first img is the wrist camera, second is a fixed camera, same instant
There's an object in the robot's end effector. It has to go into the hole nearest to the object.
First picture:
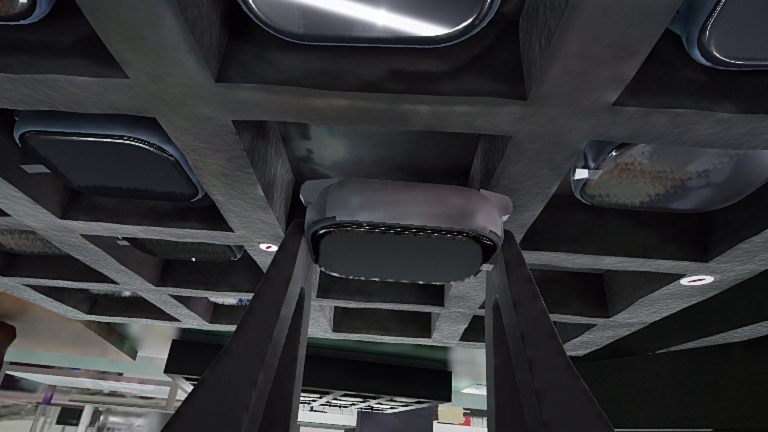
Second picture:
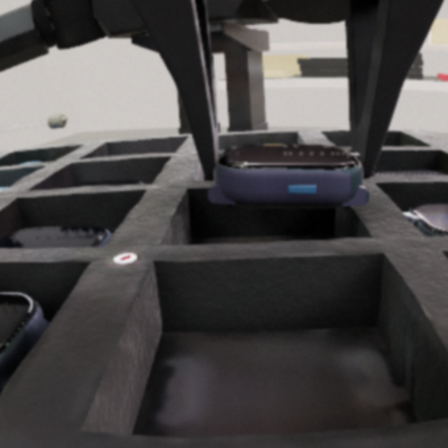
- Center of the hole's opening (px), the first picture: [372, 196]
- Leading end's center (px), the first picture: [402, 208]
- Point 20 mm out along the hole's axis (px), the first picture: [365, 268]
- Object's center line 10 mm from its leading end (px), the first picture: [400, 244]
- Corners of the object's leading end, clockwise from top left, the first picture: [322, 169], [494, 182], [463, 238], [328, 228]
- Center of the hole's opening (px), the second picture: [263, 208]
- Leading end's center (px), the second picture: [288, 196]
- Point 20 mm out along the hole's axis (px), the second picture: [261, 147]
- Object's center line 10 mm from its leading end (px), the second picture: [288, 166]
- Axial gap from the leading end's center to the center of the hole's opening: 3.6 mm
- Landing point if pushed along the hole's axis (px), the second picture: [288, 207]
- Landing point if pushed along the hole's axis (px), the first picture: [402, 195]
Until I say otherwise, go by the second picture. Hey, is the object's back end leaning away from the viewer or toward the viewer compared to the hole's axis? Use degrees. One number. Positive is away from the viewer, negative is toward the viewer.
0
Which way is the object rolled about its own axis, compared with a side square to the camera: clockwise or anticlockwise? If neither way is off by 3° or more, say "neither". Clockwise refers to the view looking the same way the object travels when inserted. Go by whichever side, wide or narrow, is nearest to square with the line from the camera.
neither
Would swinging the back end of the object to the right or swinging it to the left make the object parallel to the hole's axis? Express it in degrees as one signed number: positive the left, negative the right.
1
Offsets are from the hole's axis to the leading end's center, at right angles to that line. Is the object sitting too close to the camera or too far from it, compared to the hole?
Too far
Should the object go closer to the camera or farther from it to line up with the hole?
Closer
